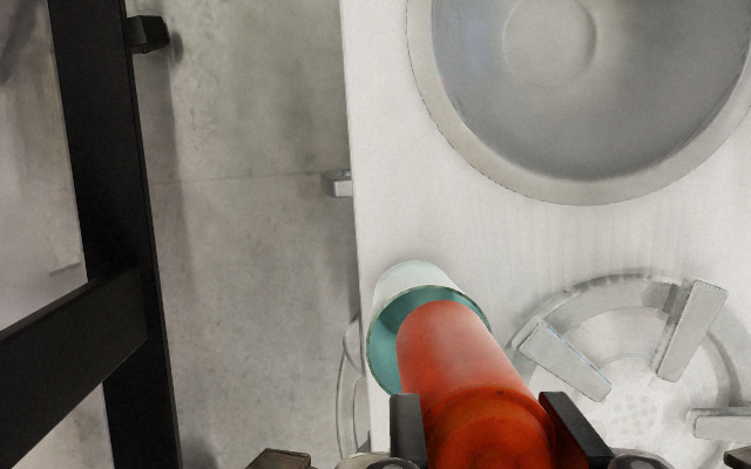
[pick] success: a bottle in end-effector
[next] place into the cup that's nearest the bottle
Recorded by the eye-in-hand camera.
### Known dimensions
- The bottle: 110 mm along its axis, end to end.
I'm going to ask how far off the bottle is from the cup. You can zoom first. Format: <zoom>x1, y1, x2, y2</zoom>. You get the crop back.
<zoom>300, 109, 660, 469</zoom>
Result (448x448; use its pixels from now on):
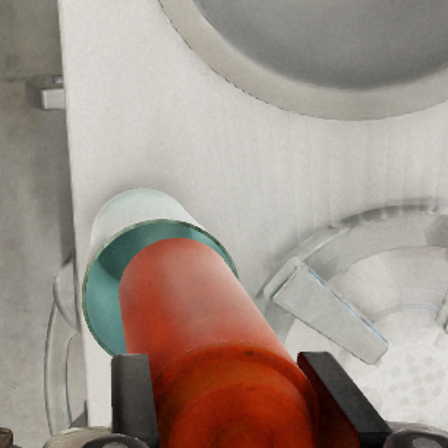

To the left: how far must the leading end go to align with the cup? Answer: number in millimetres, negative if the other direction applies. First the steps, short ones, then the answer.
Leading end at (176, 293), cup at (161, 296)
Gap along the axis ≈ 1.0 mm
Pushed straight in, it lands at (175, 291)
Its miss has a component of 15.3 px to the right
Scale that way ≈ 3.39 px/mm
Offset = 15.3 / 3.39 = 4.5 mm
Answer: 4.5

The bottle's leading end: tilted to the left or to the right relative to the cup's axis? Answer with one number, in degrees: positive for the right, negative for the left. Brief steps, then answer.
Leading end at (176, 293)
50 mm back along its center line: (203, 361)
If it were straight, that would be at (203, 363)
The difference has a component of 1.2 px to the right
At about 4.31 px/mm, that's 1.2 / 4.31 = 0.3 mm
Its back end leans asin(0.3 / 50) = 0° that way
Answer: 0

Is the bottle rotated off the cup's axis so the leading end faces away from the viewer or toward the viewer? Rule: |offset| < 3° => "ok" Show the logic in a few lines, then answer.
Leading end at (176, 293)
50 mm back along its center line: (203, 361)
If it were straight, that would be at (203, 363)
The difference has a component of 2.5 px toward the viewer
At about 4.04 px/mm, that's 2.5 / 4.04 = 0.6 mm
Its back end leans asin(0.6 / 50) = 1° that way, so its leading end points away from the viewer
Answer: ok

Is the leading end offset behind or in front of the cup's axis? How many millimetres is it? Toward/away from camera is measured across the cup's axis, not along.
0.0 mm
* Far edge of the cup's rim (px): (185, 364)
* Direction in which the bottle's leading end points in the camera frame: [-0.03, -0.15, 0.99]
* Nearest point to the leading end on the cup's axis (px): (161, 298)
